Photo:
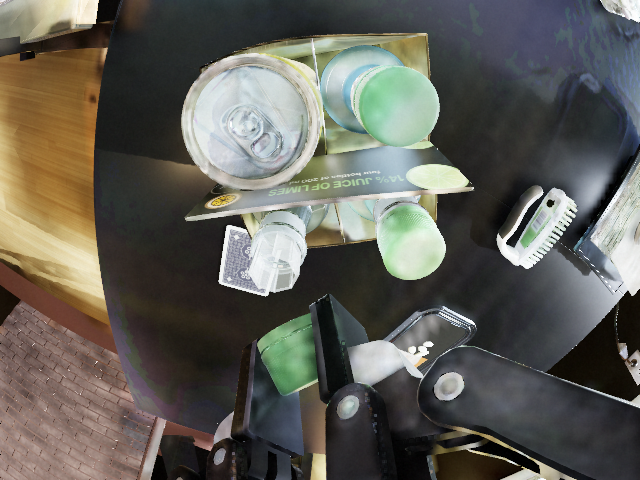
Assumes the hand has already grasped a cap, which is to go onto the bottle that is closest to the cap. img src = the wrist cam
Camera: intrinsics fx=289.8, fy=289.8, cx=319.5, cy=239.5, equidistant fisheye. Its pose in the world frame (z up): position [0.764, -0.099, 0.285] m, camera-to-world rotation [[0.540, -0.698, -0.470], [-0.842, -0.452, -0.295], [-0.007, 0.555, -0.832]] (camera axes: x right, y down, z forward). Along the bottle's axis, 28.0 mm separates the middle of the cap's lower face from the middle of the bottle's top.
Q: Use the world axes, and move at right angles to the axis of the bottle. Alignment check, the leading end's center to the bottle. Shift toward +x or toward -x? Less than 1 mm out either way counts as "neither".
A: -x
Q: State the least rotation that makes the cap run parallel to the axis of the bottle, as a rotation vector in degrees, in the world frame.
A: [-37, 5, 0]
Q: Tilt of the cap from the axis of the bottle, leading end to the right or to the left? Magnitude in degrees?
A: left, 32 degrees
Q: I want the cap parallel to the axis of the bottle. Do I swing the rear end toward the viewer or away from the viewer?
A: toward
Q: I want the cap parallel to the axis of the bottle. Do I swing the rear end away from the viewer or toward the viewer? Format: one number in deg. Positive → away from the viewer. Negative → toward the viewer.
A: -21
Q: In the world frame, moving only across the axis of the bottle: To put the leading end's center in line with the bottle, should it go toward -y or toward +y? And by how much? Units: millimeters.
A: +y, 8 mm
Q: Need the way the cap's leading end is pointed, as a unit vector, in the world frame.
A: [0.08, 0.61, -0.79]
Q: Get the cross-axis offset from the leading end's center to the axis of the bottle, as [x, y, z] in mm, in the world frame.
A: [-4.7, 8.5, 0.0]
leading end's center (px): [291, 330]
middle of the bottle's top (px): [273, 273]
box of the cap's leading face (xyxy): [256, 311, 325, 347]
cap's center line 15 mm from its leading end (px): [312, 370]
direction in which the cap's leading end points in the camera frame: [-0.46, -0.77, 0.44]
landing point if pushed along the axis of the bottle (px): [297, 275]
